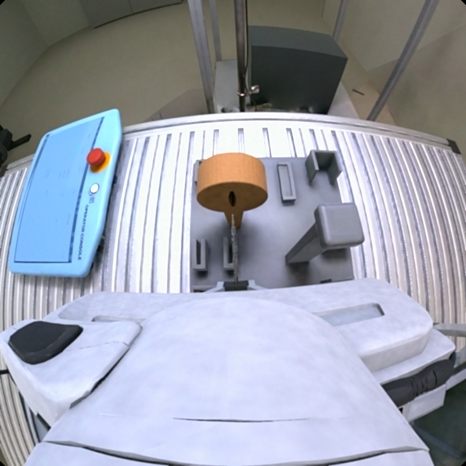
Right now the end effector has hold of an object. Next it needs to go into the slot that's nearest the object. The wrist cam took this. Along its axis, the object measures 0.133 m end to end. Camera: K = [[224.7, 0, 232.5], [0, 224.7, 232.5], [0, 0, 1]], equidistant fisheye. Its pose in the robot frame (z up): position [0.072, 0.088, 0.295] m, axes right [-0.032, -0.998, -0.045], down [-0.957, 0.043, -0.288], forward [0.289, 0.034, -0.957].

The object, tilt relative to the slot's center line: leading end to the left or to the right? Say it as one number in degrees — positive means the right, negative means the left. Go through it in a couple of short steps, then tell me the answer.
Leading end at (233,220)
50 mm back along its center line: (236,273)
If it were straight, that would be at (235,273)
The difference has a component of 1.2 px to the right
At about 1.14 px/mm, that's 1.2 / 1.14 = 1.1 mm
Its back end leans asin(1.1 / 50) = 1° that way, so its leading end points to the left
Final answer: -1

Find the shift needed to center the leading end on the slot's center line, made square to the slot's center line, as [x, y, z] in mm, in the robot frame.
[0.0, -0.3, 14.9]

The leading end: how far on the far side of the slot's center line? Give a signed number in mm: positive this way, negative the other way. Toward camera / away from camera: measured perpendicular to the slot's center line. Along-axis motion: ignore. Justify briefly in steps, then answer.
Leading end at (233,220), slot at (232,199)
Gap along the axis ≈ 14.1 mm
Pushed straight in, it lands at (232,206)
Its miss has a component of 6.7 px further from the camera
Scale that way ≈ 0.45 px/mm
Offset = 6.7 / 0.45 = 14.9 mm
Final answer: +14.9

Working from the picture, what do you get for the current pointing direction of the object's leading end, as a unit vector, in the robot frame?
[1.00, 0.02, 0.00]

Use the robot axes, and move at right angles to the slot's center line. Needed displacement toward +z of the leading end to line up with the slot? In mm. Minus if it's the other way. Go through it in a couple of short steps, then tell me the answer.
Move to the right ≈ -0.2 mm, along [0.00, -1.00, -0.03]
Move further from the camera ≈ -14.9 mm, along [0.00, 0.03, -1.00]
z: -0.2 × -0.03 + -14.9 × -1.0 = 14.9 mm
Final answer: +14.9

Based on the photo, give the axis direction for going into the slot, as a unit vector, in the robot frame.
[1.00, 0.00, 0.00]
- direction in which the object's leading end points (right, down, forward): [-0.05, -0.96, 0.29]
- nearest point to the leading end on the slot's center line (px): (232,214)
